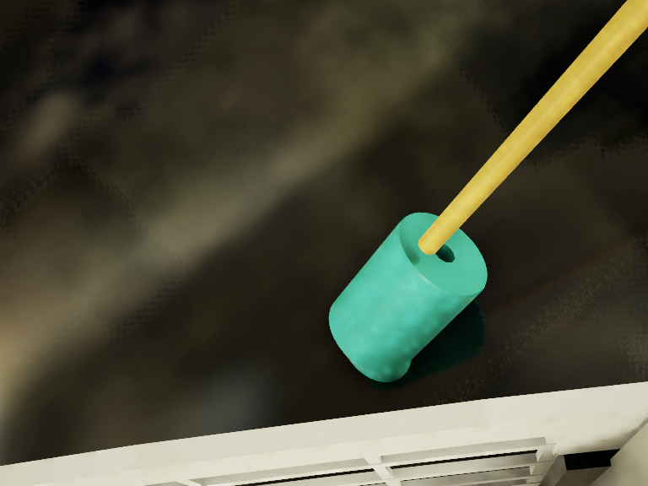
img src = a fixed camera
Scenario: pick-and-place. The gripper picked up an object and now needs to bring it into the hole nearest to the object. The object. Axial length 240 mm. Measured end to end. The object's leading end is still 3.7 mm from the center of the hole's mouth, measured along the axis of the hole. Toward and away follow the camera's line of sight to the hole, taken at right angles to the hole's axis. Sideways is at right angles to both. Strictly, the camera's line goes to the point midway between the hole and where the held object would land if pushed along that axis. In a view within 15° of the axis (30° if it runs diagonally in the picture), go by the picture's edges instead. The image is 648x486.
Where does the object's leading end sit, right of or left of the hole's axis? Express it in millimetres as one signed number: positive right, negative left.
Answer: -3.7
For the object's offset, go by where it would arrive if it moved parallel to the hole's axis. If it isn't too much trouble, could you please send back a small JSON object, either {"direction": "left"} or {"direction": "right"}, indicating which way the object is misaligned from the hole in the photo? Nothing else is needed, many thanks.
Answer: {"direction": "left"}
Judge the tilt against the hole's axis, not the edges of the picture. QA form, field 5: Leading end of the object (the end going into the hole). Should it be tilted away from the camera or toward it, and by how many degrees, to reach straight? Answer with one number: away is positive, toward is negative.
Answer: 10.8°
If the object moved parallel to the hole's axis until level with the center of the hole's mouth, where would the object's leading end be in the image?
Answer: [415, 259]
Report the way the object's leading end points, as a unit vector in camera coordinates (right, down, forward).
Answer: [-0.55, 0.68, 0.49]
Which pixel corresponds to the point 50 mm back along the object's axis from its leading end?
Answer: [587, 69]
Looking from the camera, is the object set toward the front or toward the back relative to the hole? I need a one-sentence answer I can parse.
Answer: It is set toward the front.
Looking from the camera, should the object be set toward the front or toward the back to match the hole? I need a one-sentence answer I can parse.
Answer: It should be set toward the back.
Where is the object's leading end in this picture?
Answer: [424, 248]
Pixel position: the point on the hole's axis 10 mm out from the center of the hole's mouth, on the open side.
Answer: [468, 225]
